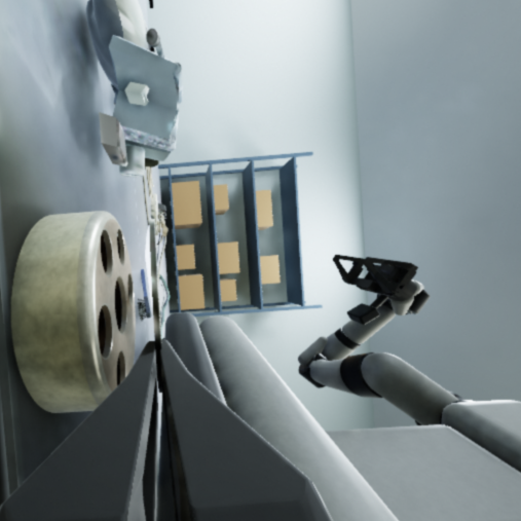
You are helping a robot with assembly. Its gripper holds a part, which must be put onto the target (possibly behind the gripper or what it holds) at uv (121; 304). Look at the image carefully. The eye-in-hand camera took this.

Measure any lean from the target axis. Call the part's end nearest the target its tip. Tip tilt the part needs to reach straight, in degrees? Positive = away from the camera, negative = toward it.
+3°
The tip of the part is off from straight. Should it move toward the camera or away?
away
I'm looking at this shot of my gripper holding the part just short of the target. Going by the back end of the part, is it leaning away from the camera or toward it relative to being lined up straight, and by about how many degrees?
Away from the camera, 3°
